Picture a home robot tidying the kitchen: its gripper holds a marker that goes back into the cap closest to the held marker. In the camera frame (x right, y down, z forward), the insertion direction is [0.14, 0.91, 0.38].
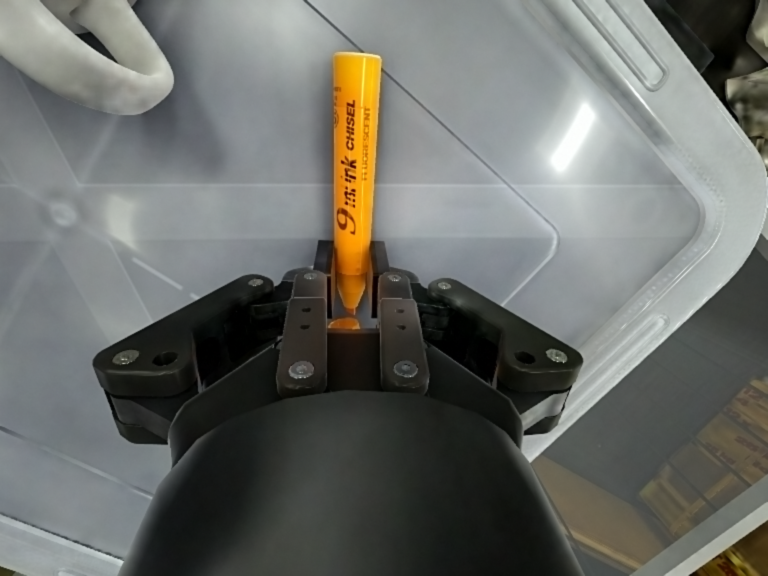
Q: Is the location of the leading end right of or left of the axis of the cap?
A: right

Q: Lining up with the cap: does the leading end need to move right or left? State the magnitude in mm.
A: left, 5.4 mm

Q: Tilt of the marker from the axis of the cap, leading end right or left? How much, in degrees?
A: left, 11 deg

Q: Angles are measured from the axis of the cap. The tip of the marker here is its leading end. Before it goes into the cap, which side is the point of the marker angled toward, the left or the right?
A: It's angled toward the left.

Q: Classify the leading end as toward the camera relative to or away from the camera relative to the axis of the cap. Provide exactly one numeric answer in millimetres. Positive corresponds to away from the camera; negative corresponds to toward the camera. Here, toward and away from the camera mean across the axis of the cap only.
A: 0.2

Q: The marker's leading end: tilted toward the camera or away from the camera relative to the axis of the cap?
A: away
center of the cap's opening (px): (343, 324)
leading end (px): (351, 314)
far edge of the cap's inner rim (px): (342, 318)
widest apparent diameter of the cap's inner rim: 26 px
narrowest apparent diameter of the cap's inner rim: 12 px
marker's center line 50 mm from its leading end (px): (354, 221)
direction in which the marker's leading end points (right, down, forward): [-0.06, 0.89, 0.44]
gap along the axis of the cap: 4.9 mm
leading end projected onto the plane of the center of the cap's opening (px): (353, 322)
